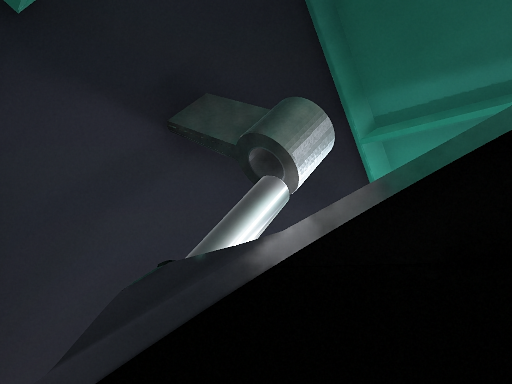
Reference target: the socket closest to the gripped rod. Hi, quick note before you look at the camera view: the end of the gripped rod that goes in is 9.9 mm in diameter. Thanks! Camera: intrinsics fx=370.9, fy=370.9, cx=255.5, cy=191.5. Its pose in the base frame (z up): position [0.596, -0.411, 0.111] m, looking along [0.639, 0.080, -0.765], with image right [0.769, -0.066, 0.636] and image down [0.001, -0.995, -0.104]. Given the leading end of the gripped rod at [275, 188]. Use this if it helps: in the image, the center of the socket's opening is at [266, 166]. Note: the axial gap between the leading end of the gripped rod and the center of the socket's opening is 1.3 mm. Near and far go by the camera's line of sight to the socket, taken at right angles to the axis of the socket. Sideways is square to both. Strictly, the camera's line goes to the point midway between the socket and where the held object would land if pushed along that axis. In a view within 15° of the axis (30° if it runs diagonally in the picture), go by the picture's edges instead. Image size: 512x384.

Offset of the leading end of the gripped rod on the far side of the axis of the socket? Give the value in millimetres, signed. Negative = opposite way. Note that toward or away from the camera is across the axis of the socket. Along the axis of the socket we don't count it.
3

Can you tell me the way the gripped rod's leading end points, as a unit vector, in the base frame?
[0.81, 0.58, -0.08]

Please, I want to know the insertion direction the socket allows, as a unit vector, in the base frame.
[0.80, 0.60, 0.00]

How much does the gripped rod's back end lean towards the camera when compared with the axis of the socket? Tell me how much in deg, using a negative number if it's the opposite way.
4.9

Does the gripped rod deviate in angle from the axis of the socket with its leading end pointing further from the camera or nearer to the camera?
Further

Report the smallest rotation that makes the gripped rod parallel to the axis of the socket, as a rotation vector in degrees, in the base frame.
[3, -4, 1]

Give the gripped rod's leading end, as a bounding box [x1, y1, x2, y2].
[261, 173, 291, 202]

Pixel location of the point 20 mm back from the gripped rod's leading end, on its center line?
[236, 232]

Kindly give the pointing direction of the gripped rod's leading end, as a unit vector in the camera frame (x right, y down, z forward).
[0.53, -0.57, 0.63]

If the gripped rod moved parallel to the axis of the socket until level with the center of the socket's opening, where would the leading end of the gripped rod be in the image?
[278, 185]

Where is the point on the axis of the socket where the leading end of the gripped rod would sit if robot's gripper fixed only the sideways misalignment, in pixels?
[263, 168]
